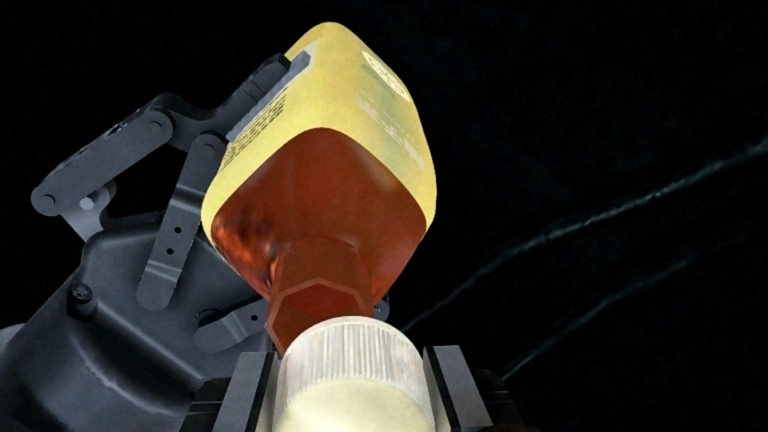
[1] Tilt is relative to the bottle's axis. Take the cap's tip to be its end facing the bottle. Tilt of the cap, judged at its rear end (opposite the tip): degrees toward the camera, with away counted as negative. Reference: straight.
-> 7°
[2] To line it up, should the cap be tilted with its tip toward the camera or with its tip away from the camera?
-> Tilt it 7° with its tip toward the camera.
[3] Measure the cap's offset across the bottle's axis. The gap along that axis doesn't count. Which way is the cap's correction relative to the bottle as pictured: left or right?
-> Left
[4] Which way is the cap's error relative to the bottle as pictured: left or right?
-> Right
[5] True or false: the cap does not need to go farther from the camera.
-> True
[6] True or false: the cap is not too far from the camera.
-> False
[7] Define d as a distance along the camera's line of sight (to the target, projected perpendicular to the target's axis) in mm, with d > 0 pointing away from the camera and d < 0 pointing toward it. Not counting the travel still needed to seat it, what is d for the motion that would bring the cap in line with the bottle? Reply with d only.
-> -3.3
